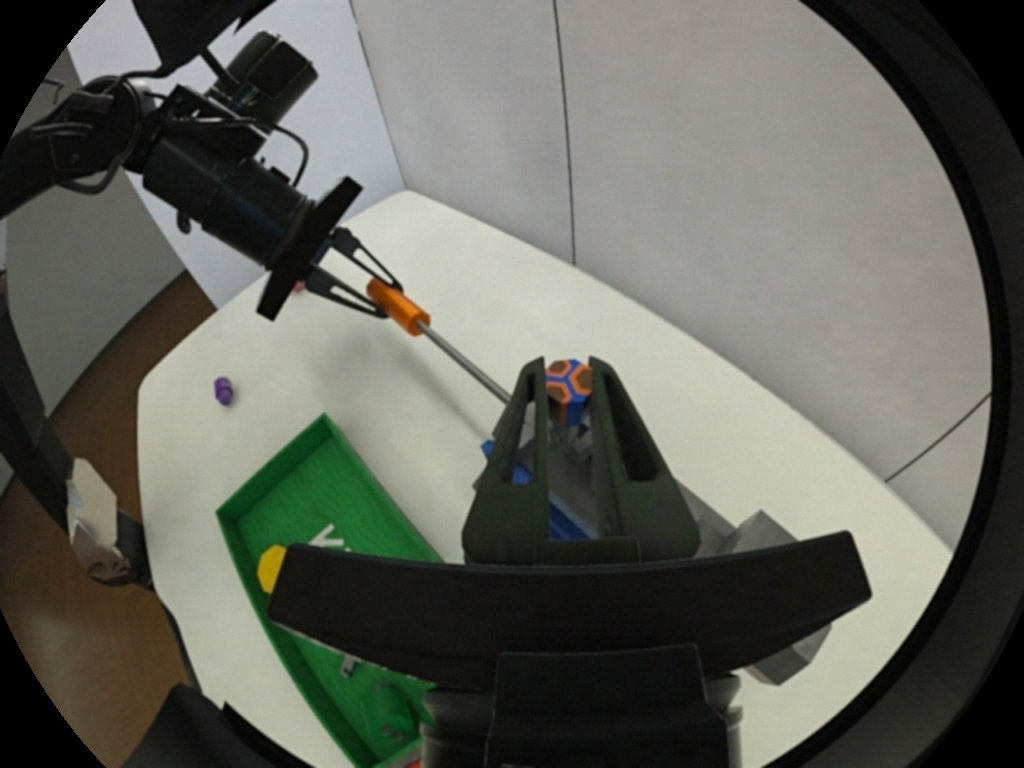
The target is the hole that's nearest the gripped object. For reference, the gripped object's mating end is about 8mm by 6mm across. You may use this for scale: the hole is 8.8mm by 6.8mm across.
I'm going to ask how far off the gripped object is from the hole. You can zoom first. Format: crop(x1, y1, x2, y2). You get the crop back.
crop(530, 390, 640, 500)
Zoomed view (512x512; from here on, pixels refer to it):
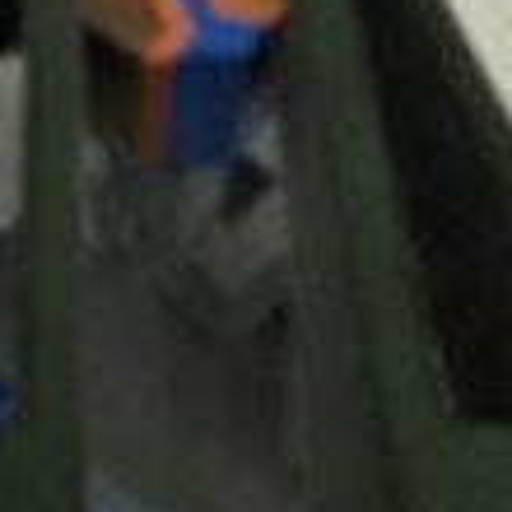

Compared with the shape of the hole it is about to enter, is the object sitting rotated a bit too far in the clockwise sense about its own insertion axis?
No

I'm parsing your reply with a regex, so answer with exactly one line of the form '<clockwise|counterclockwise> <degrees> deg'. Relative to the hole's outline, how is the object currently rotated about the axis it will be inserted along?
counterclockwise 6 deg

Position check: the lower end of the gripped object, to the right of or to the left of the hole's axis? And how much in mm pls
Left, 5.3 mm

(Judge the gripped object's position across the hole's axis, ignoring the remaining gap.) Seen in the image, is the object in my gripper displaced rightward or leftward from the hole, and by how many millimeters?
Leftward, 5.3 mm

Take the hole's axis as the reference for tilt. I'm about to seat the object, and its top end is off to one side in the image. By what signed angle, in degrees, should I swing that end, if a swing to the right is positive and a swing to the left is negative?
-3°

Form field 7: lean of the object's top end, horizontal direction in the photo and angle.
Right, 3°

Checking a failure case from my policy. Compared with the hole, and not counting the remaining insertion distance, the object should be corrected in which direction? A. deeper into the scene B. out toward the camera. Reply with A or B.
A

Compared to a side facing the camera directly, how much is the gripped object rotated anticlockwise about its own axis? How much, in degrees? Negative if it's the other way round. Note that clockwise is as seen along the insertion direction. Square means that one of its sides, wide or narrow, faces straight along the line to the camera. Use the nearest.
-34

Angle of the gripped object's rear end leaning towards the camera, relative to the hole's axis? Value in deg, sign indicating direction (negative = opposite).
1
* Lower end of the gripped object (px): (160, 233)
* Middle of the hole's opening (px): (220, 175)
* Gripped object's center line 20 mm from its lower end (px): (168, 118)
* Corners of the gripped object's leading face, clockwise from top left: (144, 183), (218, 235), (175, 285), (101, 232)
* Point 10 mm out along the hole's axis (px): (222, 117)
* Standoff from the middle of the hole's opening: 2.7 mm
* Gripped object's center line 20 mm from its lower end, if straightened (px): (156, 114)
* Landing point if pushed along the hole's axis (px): (160, 248)
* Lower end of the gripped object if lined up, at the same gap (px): (221, 160)
